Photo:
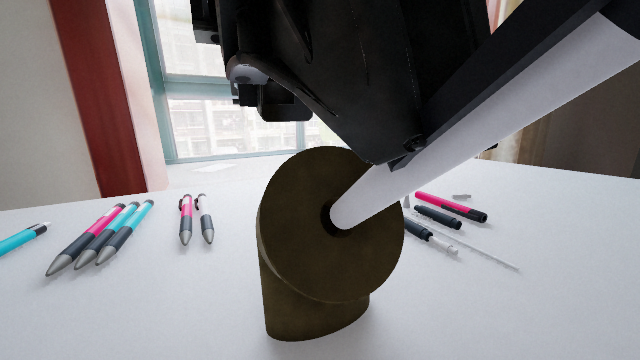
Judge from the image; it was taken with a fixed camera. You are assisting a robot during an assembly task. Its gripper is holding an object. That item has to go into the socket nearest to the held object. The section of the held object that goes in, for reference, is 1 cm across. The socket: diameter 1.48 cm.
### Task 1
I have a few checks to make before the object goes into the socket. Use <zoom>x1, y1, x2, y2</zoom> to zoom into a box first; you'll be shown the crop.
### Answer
<zoom>300, 150, 450, 300</zoom>
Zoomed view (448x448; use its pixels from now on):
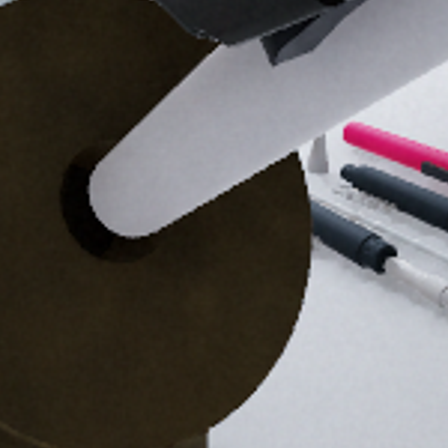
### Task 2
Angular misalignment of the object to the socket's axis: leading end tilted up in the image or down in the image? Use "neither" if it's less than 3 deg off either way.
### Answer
down
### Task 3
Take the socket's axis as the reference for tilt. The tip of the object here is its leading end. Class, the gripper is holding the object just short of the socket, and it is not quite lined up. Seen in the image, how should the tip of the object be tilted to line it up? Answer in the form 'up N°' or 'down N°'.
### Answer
up 9°
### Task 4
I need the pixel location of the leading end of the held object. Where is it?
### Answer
(128, 195)
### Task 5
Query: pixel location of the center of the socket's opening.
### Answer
(119, 199)
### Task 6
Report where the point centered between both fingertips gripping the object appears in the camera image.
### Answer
(300, 43)
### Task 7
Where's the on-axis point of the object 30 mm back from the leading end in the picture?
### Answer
(270, 86)
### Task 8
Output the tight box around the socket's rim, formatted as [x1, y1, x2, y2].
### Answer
[60, 139, 174, 263]
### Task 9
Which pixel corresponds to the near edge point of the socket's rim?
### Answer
(63, 217)
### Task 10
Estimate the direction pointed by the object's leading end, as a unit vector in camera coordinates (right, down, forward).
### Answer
[-0.28, 0.41, 0.87]
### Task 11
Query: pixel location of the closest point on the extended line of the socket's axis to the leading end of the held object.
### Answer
(129, 196)
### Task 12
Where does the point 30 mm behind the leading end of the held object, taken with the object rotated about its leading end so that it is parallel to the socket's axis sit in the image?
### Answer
(290, 142)
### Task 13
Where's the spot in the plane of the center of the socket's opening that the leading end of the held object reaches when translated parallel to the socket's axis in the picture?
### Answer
(118, 198)
